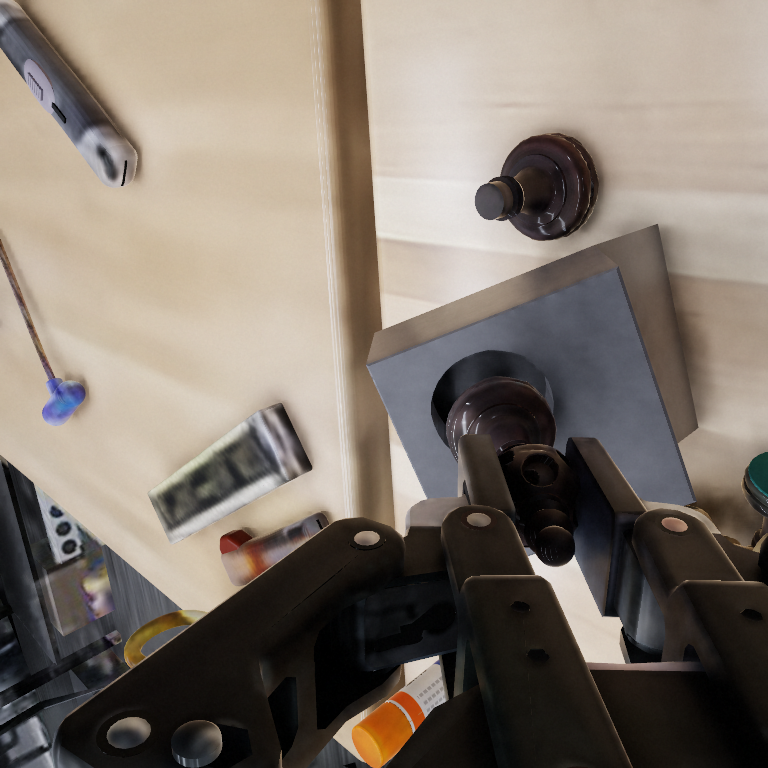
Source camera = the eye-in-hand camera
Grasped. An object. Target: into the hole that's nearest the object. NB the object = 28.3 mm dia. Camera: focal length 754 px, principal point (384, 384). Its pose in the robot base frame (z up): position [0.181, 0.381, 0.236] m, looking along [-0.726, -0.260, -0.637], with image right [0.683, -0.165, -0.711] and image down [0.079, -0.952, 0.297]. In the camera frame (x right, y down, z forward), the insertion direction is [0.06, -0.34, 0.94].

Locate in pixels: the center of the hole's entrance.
(492, 408)

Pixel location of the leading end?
(498, 425)

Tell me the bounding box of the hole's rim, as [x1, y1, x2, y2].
[430, 350, 553, 464]

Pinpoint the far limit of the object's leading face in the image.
(508, 473)

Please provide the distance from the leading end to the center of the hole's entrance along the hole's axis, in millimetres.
4.6 mm

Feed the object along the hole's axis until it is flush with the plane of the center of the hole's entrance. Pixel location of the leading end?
(496, 419)

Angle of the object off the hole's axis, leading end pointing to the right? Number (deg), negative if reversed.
-6

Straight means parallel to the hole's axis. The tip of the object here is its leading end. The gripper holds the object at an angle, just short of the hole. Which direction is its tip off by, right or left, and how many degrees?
Left, 6 degrees

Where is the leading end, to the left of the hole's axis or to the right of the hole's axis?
right

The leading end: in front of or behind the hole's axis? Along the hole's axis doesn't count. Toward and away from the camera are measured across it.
behind

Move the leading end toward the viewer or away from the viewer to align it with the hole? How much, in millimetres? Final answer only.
toward, 3.4 mm

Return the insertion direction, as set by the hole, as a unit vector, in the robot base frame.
[-0.67, 0.07, -0.74]

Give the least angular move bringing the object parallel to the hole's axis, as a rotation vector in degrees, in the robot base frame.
[2, -6, -2]

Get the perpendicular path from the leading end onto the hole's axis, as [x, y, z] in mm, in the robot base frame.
[-0.5, 3.4, 0.8]

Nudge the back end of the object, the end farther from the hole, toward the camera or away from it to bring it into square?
Away from it

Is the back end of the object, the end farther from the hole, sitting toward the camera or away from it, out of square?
Toward the camera
